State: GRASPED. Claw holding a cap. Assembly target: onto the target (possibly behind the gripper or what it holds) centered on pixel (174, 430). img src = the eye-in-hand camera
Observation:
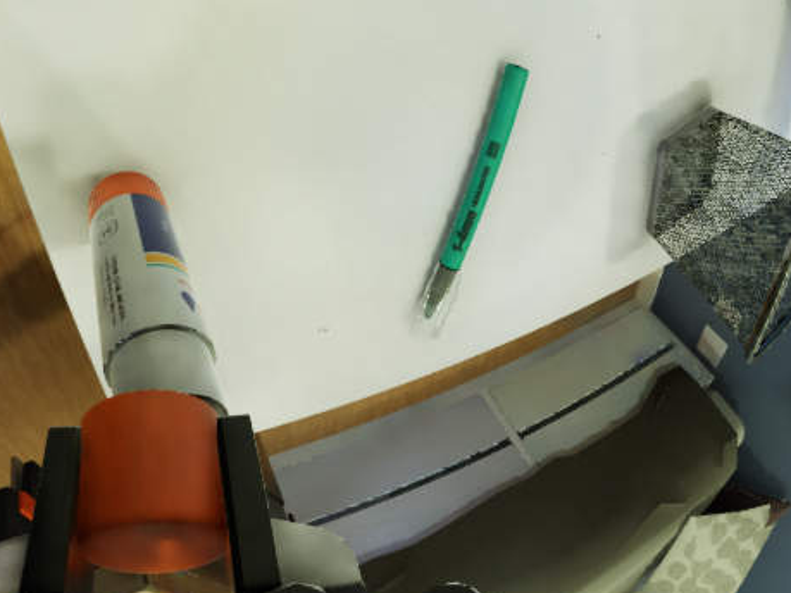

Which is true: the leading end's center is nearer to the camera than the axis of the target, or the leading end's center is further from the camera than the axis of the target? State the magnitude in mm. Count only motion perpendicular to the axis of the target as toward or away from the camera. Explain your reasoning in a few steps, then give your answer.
Leading end at (150, 430), target at (174, 430)
Gap along the axis ≈ 5.3 mm
Pushed straight on, it lands at (146, 410)
Its miss has a component of 25.4 px nearer to the camera
Scale that way ≈ 2.94 px/mm
Offset = 25.4 / 2.94 = 8.6 mm
So: nearer, 8.6 mm
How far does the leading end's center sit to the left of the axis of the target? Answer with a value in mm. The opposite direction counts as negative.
4.8
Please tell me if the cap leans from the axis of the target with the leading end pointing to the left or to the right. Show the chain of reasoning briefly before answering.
Leading end at (150, 430)
20 mm back along its center line: (154, 524)
If it were straight, that would be at (166, 519)
The difference has a component of 13.3 px to the left
At about 5.83 px/mm, that's 13.3 / 5.83 = 2.3 mm
Its back end leans asin(2.3 / 20) = 7° that way, so its leading end points to the right
So: right
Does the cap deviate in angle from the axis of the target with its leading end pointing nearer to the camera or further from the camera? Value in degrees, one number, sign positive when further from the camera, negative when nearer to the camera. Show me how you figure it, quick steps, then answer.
Leading end at (150, 430)
20 mm back along its center line: (154, 524)
If it were straight, that would be at (166, 519)
The difference has a component of 3.2 px further from the camera
At about 2.62 px/mm, that's 3.2 / 2.62 = 1.2 mm
Its back end leans asin(1.2 / 20) = 3° that way, so its leading end points nearer to the camera
So: -3
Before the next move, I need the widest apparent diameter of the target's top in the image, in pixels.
113 px
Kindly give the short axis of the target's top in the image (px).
67 px
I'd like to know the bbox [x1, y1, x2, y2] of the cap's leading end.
[79, 388, 220, 465]
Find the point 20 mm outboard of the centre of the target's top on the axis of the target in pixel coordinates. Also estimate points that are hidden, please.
(192, 511)
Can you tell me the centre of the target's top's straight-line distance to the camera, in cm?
12.1 cm
